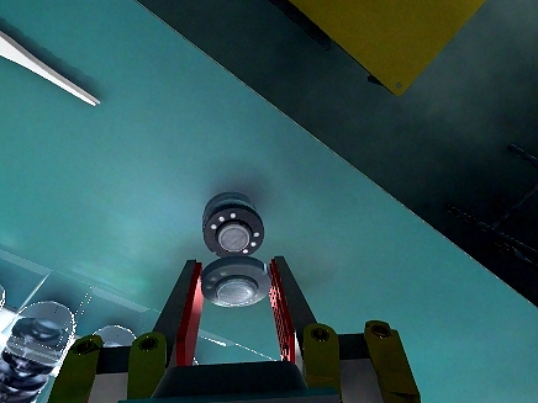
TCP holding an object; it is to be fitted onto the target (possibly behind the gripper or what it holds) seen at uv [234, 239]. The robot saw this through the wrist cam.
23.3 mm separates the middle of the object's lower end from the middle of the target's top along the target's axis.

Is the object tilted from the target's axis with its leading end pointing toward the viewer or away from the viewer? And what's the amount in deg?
Toward, 14 deg
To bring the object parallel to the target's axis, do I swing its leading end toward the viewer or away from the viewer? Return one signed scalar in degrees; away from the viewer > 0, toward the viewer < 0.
14
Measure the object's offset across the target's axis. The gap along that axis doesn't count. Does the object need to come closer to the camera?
Yes.
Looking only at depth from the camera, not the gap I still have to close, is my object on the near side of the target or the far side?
It's on the far side.
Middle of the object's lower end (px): (236, 277)
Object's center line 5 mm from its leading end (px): (236, 286)
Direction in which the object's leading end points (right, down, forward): [-0.07, -0.54, 0.84]
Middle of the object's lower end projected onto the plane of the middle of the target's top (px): (235, 249)
